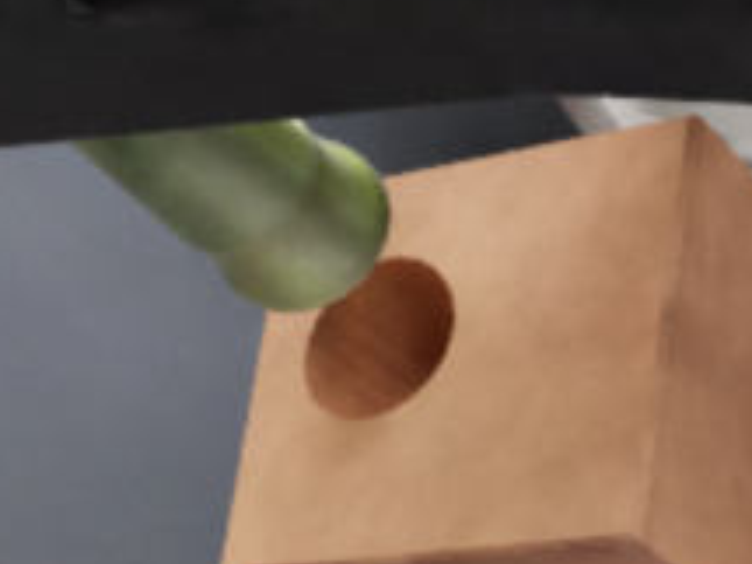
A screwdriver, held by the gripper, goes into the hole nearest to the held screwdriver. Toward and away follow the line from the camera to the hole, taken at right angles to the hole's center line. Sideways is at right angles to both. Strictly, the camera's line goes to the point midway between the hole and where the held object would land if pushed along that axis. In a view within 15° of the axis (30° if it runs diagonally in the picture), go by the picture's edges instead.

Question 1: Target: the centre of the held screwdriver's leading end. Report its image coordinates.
(326, 244)
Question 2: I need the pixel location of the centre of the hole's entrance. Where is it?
(377, 340)
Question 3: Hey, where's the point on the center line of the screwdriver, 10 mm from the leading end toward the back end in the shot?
(227, 164)
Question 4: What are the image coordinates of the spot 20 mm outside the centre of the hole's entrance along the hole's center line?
(183, 195)
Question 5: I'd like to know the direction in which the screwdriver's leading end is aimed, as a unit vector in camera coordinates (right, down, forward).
[0.54, 0.28, 0.80]
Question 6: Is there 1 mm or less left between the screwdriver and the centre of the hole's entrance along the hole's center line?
no
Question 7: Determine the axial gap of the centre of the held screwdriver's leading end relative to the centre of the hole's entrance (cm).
1.15
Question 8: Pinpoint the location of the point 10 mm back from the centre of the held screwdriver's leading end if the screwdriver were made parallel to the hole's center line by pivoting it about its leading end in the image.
(223, 164)
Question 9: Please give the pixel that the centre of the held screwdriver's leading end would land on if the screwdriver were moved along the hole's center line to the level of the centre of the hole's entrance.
(431, 326)
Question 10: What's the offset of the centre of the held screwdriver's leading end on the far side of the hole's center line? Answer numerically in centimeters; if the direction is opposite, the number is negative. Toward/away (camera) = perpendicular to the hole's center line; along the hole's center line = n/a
-0.32
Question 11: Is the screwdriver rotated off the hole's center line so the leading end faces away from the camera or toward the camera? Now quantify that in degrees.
2 degrees away
